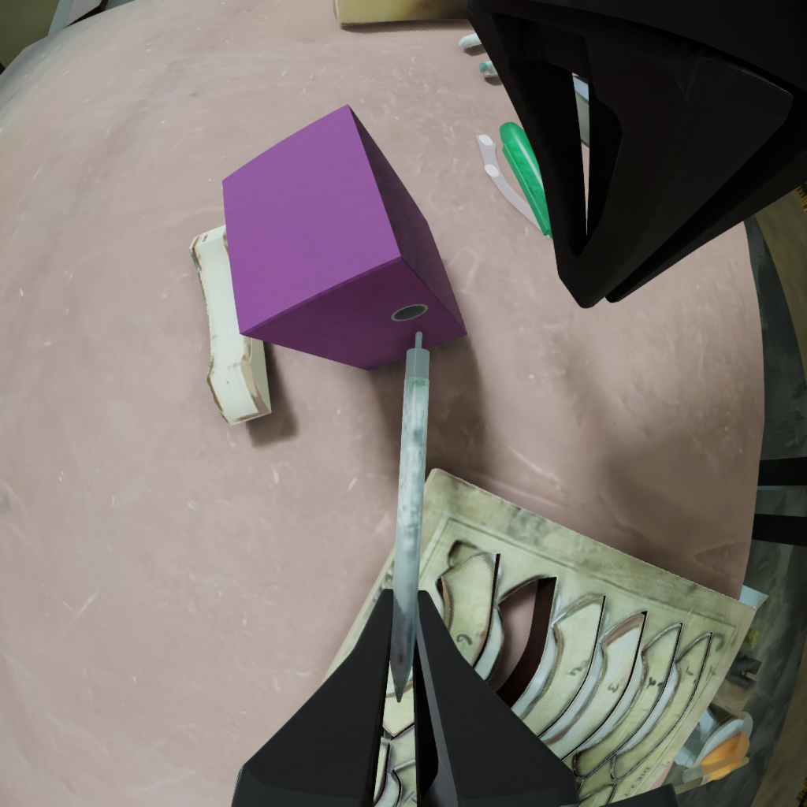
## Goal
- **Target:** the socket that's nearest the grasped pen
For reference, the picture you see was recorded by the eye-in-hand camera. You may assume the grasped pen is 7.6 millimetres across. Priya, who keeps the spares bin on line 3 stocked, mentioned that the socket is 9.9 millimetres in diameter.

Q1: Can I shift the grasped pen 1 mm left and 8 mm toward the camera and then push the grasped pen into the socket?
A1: Not yet. Tilt the grasped pen's rear end 18 deg right and 8 deg away from the camera, pivoting on its leading end. Then make that move, and slide it straight in.
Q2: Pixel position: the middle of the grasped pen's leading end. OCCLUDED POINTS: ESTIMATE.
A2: [419, 331]
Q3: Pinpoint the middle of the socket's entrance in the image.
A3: [409, 312]
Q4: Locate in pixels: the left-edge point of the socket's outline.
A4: [393, 317]
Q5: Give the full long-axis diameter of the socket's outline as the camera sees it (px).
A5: 32
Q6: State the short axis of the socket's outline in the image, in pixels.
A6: 11
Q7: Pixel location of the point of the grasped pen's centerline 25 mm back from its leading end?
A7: [415, 407]
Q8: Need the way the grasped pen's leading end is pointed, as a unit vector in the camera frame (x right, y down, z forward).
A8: [0.05, -0.97, 0.23]
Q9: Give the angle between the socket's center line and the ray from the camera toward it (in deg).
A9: 70
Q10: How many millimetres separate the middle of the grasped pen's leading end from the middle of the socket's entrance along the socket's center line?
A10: 4 mm
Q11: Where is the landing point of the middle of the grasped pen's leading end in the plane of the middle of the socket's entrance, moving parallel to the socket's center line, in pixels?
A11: [415, 320]
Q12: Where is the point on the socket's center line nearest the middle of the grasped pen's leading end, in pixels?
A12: [413, 324]
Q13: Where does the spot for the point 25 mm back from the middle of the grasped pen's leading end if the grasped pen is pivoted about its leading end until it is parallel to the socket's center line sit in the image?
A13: [441, 405]
